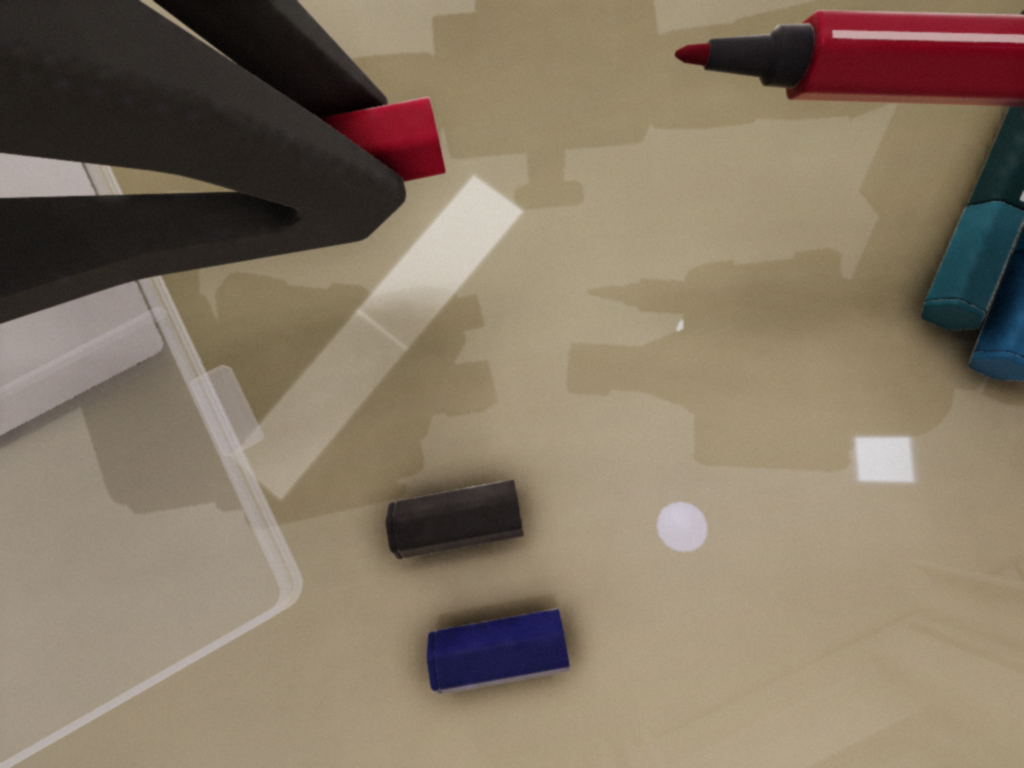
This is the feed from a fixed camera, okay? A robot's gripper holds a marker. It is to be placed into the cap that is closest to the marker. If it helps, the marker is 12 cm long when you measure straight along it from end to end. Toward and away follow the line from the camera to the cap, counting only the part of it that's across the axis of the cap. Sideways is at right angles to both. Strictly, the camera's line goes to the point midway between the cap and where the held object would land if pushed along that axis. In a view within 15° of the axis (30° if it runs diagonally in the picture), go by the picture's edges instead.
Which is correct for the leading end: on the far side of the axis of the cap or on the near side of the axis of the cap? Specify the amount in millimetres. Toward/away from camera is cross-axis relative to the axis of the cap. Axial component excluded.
Unclear from this view: probably between 23.0 mm to the near side and 2.0 mm to the near side. I'd look again from closer, or from another side.
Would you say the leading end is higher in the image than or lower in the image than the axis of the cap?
Higher
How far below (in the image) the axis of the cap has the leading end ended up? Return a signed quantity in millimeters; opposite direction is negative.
-4.4
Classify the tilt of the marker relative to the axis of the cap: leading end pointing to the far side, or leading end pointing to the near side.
Far side
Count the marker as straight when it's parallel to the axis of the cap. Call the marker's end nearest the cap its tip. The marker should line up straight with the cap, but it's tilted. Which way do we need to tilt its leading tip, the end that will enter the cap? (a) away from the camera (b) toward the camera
b
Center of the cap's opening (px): [437, 135]
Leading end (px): [674, 53]
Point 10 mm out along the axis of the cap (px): [501, 122]
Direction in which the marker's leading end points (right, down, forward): [-1.00, -0.05, 0.04]
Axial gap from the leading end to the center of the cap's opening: 35.3 mm
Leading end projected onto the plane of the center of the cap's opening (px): [430, 101]
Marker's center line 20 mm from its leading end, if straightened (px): [808, 27]
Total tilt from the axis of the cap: 16.7°
